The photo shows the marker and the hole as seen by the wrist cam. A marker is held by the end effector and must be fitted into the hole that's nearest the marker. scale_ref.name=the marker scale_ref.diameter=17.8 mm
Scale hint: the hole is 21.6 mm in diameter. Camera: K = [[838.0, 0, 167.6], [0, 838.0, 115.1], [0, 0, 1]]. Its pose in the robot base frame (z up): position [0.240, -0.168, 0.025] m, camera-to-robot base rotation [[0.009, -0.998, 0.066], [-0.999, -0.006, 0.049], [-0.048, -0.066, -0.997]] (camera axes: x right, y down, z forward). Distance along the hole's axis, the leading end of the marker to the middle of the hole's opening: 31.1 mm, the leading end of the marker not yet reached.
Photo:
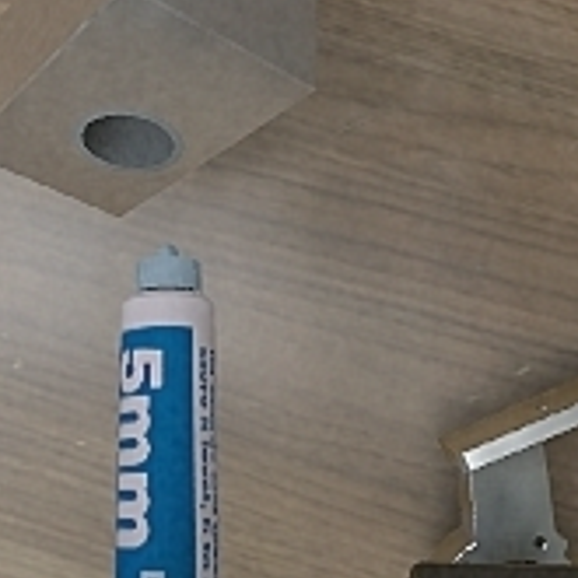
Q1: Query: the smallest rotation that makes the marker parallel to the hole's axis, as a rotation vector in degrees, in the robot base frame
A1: [-2, 11, -5]
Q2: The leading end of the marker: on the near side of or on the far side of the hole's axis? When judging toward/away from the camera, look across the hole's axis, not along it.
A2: near side
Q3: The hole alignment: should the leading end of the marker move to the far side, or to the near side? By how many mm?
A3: 13.1 mm to the far side
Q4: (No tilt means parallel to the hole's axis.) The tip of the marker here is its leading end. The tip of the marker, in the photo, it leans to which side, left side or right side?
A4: left
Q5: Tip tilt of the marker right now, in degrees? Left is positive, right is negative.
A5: +7°
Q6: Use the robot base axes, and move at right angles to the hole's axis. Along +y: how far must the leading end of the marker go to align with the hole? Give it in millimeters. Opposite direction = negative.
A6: 13.1
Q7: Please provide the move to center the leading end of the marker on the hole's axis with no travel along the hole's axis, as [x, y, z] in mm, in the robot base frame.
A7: [-5.4, 13.1, -10.3]
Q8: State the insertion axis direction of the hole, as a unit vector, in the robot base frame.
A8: [0.84, -0.07, -0.53]
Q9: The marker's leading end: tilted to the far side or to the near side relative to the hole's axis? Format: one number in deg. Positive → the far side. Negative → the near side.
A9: -10
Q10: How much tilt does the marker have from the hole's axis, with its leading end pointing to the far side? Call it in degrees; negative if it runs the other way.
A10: -10
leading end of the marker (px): [168, 244]
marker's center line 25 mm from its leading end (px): [168, 375]
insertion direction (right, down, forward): [0.10, -0.81, 0.58]
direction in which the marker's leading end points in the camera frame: [0.00, -0.90, 0.43]
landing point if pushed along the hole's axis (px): [183, 116]
